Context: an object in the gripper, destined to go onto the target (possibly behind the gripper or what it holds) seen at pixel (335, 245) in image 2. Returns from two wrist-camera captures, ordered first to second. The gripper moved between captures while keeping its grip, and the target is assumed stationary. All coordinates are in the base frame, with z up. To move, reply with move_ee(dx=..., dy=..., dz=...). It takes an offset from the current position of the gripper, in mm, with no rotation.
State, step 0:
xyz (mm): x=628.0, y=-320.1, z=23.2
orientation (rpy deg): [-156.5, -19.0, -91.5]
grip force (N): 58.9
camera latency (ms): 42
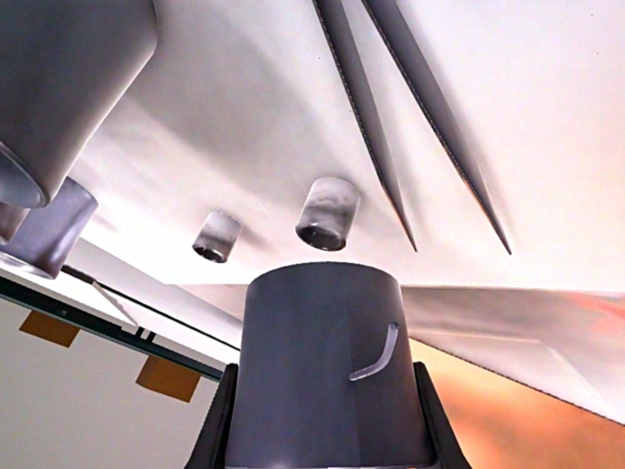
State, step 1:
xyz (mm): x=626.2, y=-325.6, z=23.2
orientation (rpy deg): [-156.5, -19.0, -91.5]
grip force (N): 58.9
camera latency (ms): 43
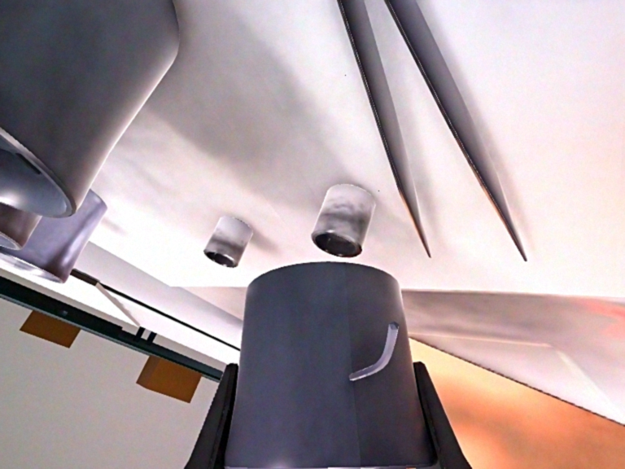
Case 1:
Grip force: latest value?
58.9 N

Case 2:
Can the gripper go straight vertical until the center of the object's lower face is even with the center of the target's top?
move_ee(dx=0.0, dy=0.0, dz=-13.9)

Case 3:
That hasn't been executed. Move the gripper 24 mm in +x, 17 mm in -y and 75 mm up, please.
move_ee(dx=24.0, dy=-17.0, dz=75.0)
